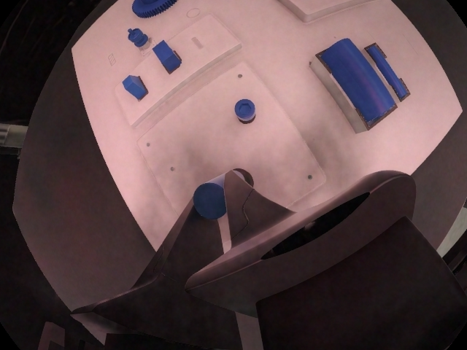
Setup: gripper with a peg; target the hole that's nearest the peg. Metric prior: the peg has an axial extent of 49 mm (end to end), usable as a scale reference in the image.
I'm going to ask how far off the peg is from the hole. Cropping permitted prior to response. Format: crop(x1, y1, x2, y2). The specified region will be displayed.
crop(180, 120, 280, 220)
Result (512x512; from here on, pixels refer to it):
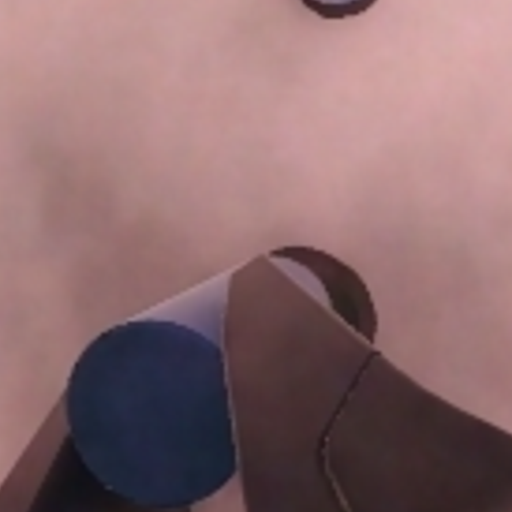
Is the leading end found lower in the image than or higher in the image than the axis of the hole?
higher
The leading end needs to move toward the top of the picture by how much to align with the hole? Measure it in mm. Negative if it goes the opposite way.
-2.2
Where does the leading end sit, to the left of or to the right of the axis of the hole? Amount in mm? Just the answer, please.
2.3 mm left
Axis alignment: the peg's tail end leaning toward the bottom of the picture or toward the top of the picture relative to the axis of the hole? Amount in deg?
3° down
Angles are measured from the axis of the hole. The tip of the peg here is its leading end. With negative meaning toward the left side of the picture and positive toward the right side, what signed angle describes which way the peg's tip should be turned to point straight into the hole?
-3°
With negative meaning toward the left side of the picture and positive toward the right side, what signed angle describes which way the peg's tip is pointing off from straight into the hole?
+3°
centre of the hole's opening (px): (298, 326)
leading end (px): (272, 317)
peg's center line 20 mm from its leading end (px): (236, 347)
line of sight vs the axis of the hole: 10°
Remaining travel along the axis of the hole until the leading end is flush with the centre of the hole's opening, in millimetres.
Unclear when looking along the axis: roughly 0 to 13 mm. A side view would help.
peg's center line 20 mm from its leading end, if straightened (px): (245, 337)
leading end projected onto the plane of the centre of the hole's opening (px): (282, 310)
